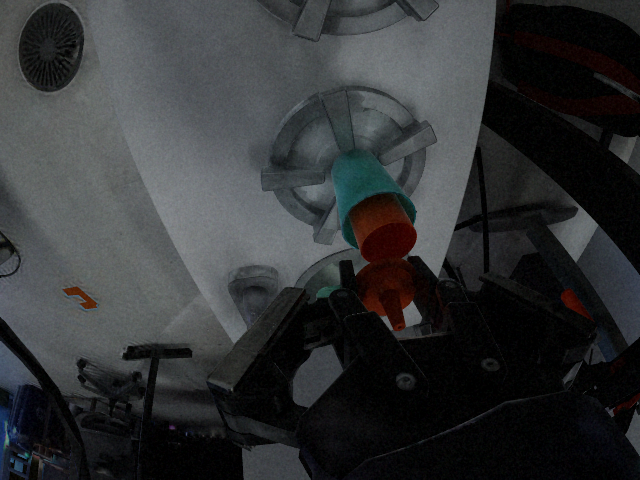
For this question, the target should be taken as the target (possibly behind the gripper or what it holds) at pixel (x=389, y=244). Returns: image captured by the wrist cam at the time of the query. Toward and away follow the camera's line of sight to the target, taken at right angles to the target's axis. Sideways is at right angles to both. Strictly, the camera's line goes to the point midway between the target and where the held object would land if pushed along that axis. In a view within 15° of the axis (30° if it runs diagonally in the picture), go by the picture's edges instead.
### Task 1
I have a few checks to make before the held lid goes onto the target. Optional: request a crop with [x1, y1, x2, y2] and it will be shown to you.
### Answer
[280, 200, 470, 390]
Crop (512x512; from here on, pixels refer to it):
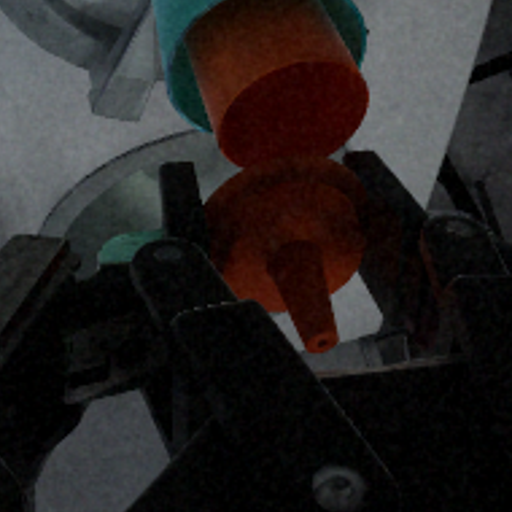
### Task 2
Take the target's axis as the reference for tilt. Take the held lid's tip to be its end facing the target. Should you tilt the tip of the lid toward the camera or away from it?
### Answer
toward
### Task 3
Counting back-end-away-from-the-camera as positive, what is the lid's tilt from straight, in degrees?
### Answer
-9 degrees
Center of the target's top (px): (295, 121)
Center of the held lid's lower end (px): (281, 225)
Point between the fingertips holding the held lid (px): (265, 196)
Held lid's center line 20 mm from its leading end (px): (307, 300)
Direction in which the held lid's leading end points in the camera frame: [-0.08, -0.57, 0.82]
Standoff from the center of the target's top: 24.5 mm
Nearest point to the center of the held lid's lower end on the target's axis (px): (330, 207)
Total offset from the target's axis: 10.3 mm
